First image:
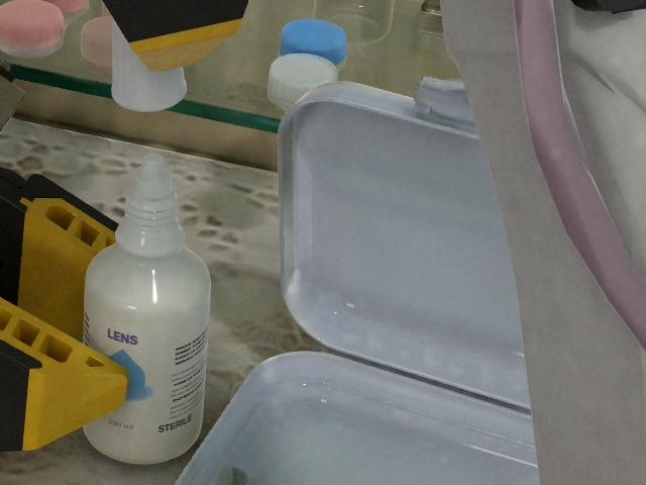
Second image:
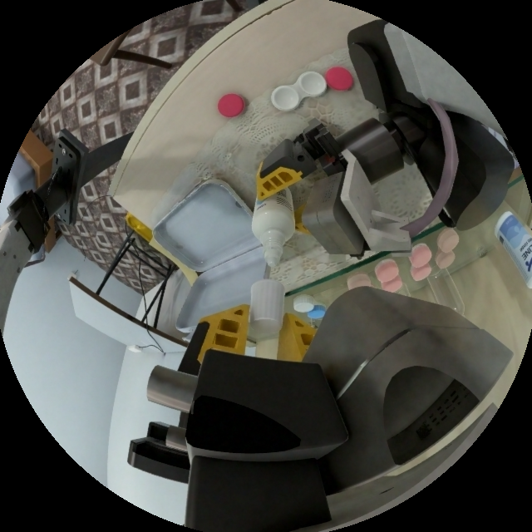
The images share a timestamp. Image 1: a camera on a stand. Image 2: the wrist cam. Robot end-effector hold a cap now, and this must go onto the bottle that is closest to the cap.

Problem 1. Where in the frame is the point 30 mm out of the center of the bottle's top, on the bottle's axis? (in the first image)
[156, 80]
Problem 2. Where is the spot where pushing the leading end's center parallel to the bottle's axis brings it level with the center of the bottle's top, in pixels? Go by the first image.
[146, 162]
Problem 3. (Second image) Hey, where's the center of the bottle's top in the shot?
[272, 265]
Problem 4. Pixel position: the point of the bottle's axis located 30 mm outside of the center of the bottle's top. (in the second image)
[270, 296]
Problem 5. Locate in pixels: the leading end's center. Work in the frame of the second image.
[268, 290]
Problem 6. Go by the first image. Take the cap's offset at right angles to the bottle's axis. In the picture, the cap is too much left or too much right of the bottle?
Too much left
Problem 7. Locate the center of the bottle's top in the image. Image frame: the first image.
[153, 157]
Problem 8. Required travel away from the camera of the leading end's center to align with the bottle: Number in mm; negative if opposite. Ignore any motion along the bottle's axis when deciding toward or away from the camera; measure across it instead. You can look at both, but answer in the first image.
4
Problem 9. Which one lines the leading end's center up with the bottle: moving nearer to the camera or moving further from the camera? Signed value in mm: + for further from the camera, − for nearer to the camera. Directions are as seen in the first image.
4
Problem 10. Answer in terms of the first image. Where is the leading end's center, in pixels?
[149, 91]
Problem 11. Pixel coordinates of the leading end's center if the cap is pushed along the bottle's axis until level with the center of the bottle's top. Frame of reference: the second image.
[269, 261]
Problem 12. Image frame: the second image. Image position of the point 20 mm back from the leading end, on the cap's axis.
[266, 313]
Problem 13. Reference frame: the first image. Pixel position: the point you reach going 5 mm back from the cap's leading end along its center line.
[148, 78]
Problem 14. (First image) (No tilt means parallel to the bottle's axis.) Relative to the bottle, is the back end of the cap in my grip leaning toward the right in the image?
No
